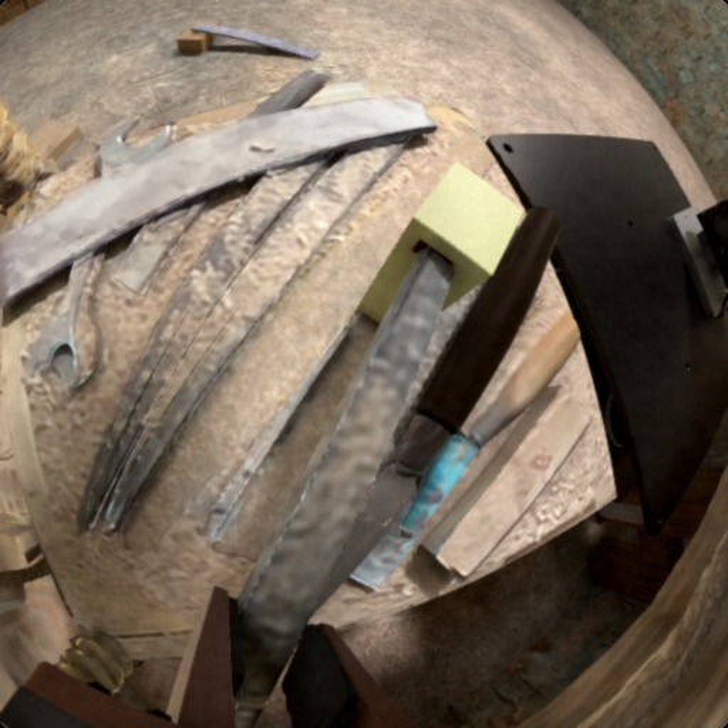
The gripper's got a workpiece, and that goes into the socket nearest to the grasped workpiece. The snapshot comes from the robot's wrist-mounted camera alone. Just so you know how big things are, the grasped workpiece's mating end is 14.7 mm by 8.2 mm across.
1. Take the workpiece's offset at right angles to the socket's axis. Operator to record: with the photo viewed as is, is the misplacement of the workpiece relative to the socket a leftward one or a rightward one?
Rightward
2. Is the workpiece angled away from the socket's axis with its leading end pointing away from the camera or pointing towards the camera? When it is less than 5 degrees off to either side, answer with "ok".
ok
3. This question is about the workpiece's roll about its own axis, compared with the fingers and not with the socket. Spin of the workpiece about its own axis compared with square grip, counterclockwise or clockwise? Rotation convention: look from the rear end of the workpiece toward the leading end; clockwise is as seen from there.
clockwise
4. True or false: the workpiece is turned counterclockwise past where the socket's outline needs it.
False
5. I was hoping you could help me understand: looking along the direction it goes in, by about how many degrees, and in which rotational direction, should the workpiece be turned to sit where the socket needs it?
15° counterclockwise
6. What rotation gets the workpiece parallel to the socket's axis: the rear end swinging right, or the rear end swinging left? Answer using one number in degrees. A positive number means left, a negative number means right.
7
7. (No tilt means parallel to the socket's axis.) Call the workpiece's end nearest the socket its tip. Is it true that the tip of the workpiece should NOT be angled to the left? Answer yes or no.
yes
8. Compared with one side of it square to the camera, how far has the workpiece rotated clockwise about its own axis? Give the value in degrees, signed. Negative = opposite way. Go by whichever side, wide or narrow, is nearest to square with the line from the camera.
27
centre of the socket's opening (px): (433, 257)
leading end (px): (436, 260)
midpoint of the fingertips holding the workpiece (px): (259, 643)
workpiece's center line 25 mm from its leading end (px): (412, 315)
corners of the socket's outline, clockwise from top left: (420, 238), (456, 265), (445, 275), (411, 250)
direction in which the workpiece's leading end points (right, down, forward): [0.41, -0.86, 0.31]
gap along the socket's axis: 0.6 mm
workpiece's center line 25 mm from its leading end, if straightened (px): (403, 312)
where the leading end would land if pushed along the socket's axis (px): (437, 259)
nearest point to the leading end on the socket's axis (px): (432, 258)
